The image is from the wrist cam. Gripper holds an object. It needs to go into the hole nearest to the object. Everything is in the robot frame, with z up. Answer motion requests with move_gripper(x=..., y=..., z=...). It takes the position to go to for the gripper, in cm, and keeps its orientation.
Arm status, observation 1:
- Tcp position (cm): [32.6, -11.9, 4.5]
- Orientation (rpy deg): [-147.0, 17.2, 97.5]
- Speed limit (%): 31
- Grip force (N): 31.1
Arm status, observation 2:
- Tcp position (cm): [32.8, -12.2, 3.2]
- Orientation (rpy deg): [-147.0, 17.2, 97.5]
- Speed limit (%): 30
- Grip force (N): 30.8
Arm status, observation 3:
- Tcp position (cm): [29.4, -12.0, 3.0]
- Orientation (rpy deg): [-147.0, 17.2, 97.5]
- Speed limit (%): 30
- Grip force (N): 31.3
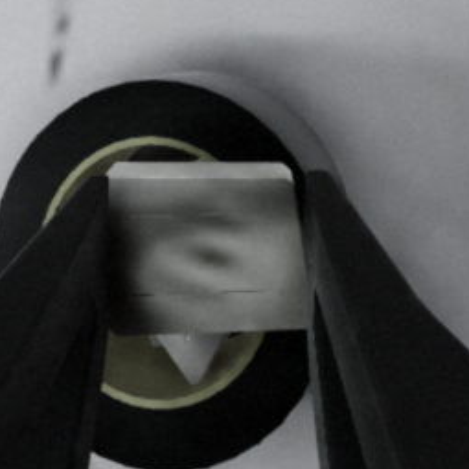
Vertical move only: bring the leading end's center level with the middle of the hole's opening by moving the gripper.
move_gripper(x=29.4, y=-12.0, z=2.4)
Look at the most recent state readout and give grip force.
31.3 N
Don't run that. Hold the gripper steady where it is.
move_gripper(x=29.4, y=-12.0, z=3.0)
